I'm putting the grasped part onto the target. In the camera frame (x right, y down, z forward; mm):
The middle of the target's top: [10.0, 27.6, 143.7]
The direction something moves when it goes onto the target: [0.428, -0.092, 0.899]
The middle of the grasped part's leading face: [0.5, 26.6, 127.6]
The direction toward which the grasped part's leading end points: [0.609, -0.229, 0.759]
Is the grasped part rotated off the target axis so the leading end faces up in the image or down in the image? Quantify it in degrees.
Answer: up, 9°

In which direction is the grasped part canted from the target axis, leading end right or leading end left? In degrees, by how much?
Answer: right, 13°

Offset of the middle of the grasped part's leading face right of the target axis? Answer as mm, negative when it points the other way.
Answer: -1.8
